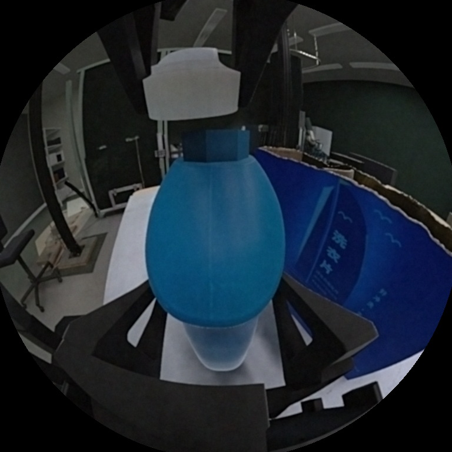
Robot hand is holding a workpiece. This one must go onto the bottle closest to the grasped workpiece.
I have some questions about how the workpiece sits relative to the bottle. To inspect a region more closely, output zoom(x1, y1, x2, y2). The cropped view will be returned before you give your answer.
zoom(130, 10, 310, 190)
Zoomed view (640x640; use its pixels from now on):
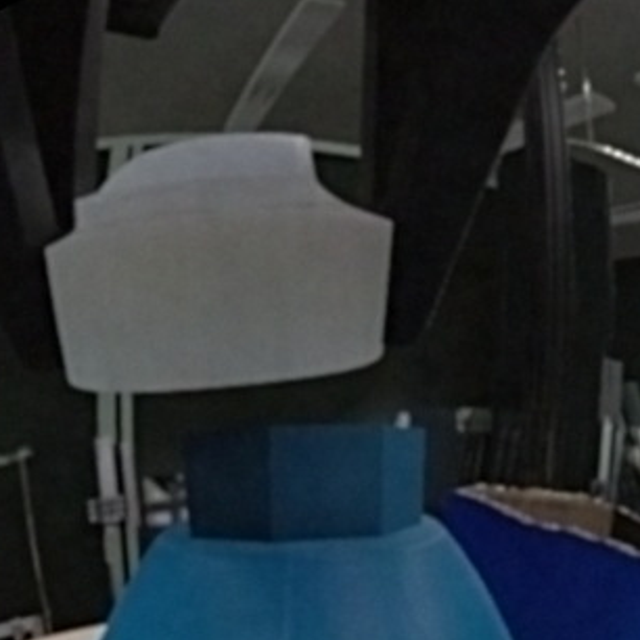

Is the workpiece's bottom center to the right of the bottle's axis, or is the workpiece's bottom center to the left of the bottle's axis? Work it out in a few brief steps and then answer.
Bottom at x=224, y=350, bottle at x=297, y=427
Gap along the axis ≈ 8.8 mm
Pushed straight on, it lands at x=227, y=430
Its miss has a component of 70.9 px to the left
Scale that way ≈ 9.54 px/mm
Offset = 70.9 / 9.54 = 7.4 mm
=> left

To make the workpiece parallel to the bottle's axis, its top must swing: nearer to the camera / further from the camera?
further

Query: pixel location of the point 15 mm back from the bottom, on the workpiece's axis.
x=219, y=212

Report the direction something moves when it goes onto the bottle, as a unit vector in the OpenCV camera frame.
[0.00, 0.84, 0.55]

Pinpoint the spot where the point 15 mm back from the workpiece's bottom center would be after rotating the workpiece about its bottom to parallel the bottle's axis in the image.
x=223, y=222

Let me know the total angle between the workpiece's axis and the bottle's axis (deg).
20
